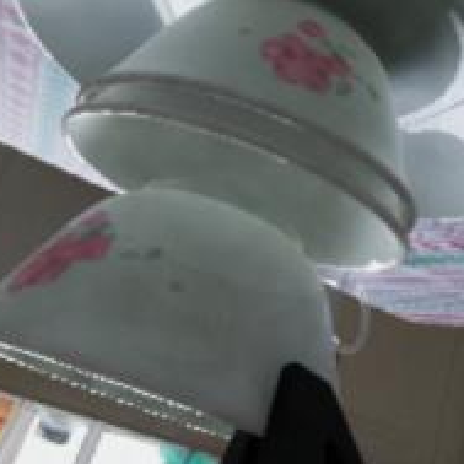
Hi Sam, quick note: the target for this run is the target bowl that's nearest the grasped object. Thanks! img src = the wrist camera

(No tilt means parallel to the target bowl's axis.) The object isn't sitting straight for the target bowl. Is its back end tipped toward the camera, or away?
Toward
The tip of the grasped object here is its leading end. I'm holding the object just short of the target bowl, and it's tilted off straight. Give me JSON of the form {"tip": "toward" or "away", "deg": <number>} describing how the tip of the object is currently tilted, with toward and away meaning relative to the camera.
{"tip": "away", "deg": 9}
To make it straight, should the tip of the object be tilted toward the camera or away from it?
The tip should be tilted 9° toward the camera.
